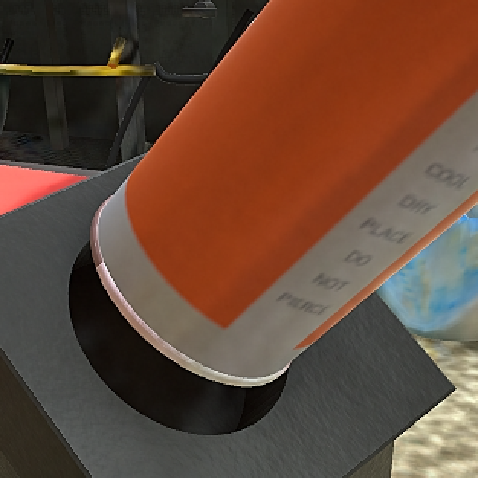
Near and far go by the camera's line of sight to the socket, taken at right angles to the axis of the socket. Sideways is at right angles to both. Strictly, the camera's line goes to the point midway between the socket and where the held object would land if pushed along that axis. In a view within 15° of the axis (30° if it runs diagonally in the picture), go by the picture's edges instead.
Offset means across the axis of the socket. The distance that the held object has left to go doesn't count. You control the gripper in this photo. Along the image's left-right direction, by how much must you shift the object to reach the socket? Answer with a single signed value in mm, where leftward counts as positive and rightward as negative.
-4.5 mm

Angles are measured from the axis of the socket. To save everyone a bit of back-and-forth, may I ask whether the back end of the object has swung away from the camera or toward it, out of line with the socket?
Away

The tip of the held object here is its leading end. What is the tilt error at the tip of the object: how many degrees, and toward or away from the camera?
13.7° toward the camera

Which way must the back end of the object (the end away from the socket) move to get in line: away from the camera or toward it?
Toward it

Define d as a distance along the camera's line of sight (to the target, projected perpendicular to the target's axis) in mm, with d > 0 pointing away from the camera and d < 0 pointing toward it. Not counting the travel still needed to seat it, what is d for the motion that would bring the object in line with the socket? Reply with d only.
-4.5

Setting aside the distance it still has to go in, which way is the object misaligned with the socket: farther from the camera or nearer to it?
Farther

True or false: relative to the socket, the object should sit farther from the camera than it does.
False
